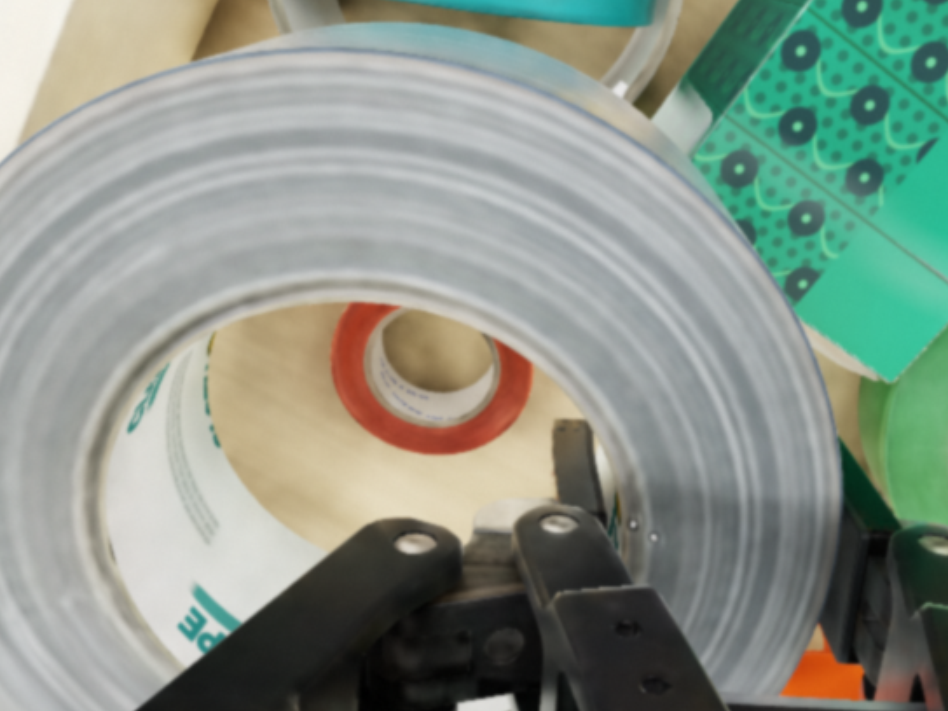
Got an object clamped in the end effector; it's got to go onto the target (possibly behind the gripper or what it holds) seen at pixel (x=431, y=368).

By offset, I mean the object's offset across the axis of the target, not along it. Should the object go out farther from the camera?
Yes

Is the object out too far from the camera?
No

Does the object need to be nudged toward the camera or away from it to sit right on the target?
Away from it
